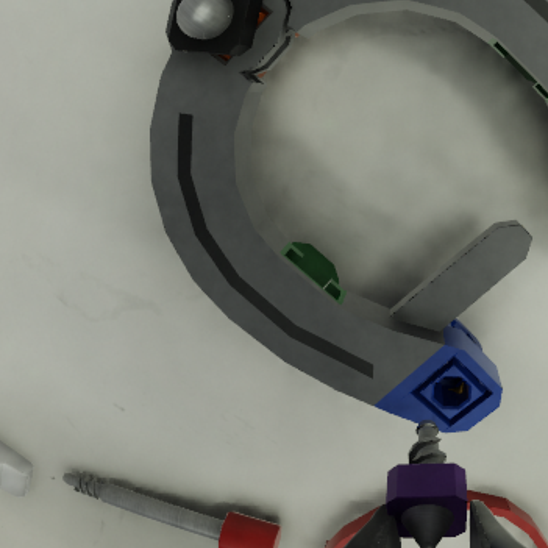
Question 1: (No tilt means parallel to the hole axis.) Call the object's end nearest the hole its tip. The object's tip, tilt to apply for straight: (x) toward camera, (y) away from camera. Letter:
y
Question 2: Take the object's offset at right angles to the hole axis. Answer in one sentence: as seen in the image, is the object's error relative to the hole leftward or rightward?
Its error is leftward.
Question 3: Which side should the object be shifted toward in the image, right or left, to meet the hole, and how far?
Right, 8 mm
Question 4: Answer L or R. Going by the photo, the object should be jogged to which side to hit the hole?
R
